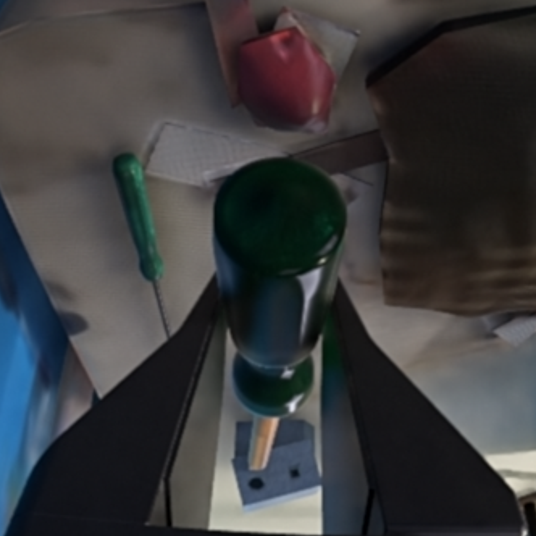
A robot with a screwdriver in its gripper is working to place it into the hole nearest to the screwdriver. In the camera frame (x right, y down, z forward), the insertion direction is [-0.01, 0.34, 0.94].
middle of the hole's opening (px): [255, 481]
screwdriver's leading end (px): [256, 468]
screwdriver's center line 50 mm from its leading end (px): [257, 438]
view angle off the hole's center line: 6°
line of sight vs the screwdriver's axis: 12°
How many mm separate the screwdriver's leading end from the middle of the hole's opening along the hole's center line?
Hard to tell when looking along the axis: about 0 to 8 mm. A look from the side would help.
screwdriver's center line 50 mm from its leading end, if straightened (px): [256, 449]
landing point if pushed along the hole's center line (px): [256, 468]
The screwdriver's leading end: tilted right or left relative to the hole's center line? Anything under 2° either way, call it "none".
none
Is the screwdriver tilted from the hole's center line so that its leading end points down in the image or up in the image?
down
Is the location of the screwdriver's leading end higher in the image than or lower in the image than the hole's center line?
higher
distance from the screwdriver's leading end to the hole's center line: 5.5 mm
